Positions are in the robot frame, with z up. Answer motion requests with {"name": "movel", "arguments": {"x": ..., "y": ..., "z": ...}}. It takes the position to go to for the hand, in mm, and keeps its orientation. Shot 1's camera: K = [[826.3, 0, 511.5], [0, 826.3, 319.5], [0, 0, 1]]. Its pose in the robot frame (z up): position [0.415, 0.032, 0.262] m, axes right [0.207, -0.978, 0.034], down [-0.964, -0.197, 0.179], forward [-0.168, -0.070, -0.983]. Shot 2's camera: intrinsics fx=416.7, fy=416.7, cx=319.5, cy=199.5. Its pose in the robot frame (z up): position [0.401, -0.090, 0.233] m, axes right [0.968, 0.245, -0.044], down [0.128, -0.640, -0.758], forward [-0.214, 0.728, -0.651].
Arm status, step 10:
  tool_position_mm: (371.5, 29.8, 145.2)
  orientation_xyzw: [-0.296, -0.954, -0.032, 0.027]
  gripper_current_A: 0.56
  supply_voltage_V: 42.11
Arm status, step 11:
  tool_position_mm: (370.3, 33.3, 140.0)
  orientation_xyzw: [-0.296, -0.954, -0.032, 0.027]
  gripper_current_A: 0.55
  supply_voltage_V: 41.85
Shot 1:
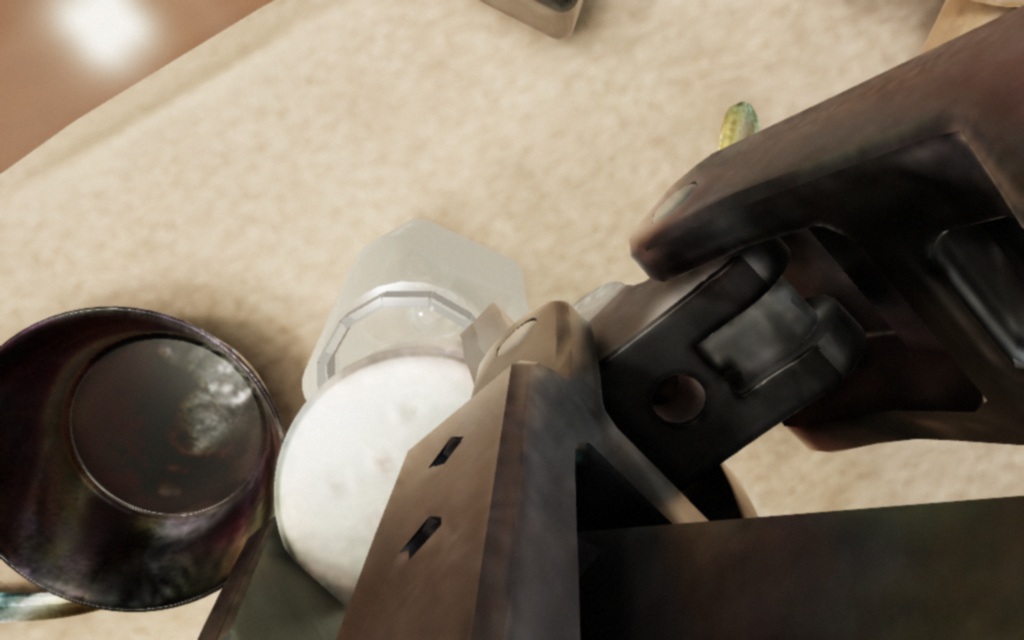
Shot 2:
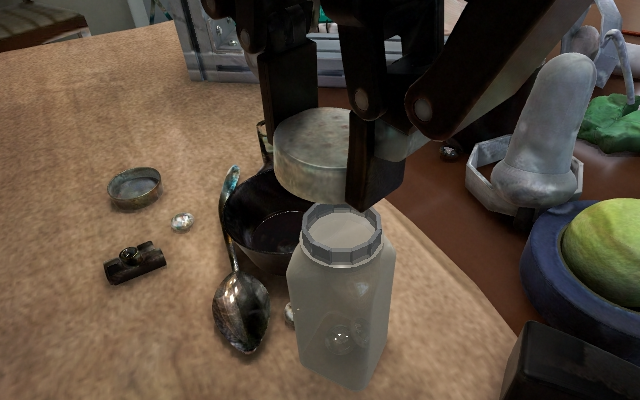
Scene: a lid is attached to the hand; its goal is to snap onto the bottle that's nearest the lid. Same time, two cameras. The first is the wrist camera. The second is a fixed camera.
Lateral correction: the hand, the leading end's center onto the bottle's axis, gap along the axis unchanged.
{"name": "movel", "arguments": {"x": 373.3, "y": 40.2, "z": 140.0}}

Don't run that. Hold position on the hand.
{"name": "movel", "arguments": {"x": 370.3, "y": 33.3, "z": 140.0}}

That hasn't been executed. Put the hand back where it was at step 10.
{"name": "movel", "arguments": {"x": 371.5, "y": 29.8, "z": 145.2}}
